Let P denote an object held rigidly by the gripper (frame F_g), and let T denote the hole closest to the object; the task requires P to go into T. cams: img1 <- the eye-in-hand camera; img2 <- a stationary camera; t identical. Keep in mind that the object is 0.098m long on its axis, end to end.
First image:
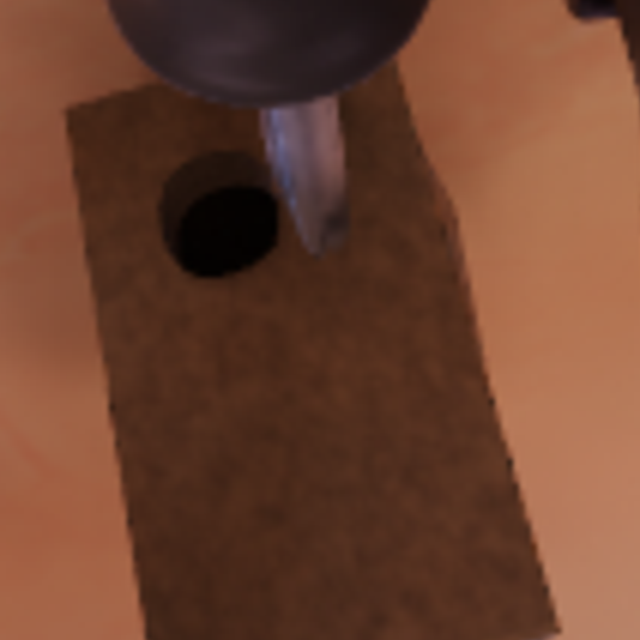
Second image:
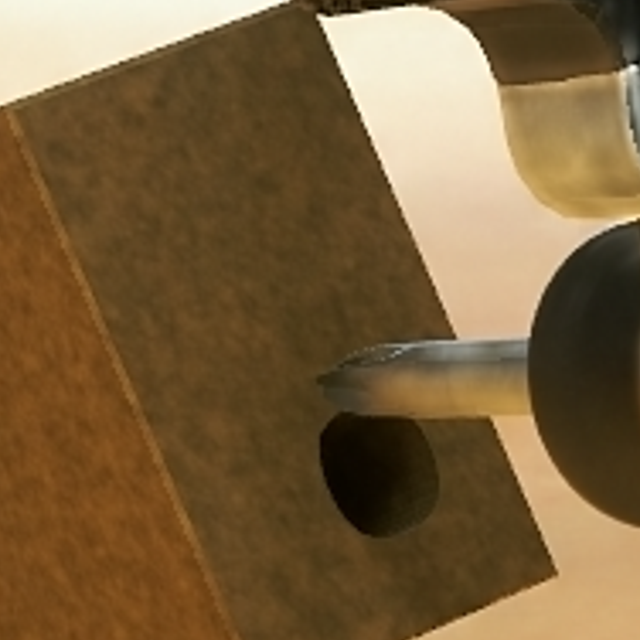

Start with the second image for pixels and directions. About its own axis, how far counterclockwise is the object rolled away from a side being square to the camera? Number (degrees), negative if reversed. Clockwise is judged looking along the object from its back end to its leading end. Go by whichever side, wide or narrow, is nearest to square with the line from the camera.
28
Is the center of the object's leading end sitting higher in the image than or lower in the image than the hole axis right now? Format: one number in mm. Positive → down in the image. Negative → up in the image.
-8.1
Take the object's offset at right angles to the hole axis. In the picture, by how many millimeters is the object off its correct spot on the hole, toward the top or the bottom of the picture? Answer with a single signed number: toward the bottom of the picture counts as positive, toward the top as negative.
-8.1 mm
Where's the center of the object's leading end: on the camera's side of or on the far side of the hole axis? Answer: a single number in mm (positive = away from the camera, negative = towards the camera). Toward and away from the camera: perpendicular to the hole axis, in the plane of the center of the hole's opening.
-8.8
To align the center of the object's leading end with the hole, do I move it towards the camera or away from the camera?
Away
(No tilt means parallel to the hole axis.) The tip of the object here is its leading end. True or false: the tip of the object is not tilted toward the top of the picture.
False
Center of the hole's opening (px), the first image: (220, 212)
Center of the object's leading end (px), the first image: (325, 243)
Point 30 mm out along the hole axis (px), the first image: (175, 114)
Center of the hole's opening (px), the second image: (378, 468)
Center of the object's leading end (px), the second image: (329, 383)
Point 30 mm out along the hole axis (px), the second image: (585, 375)
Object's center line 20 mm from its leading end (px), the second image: (480, 379)
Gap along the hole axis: 10.4 mm
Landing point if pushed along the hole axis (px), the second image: (260, 415)
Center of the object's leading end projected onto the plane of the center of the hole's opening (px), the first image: (332, 270)
